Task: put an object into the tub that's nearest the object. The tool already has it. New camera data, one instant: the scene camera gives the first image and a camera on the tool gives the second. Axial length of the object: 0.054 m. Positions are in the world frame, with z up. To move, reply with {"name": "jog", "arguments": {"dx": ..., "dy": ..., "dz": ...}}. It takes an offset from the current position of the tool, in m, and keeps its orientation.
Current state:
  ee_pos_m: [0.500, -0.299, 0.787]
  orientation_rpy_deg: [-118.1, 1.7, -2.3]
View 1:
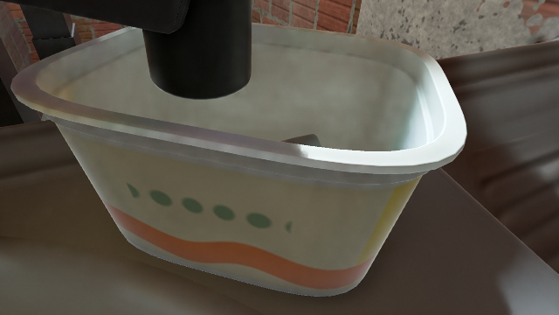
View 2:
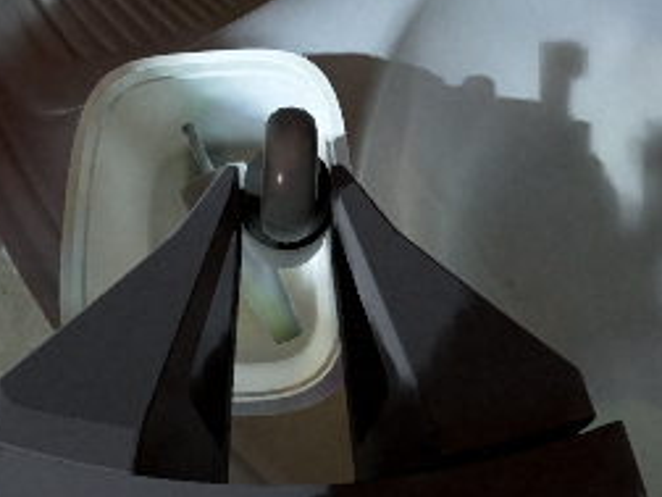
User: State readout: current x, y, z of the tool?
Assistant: [0.500, -0.299, 0.787]
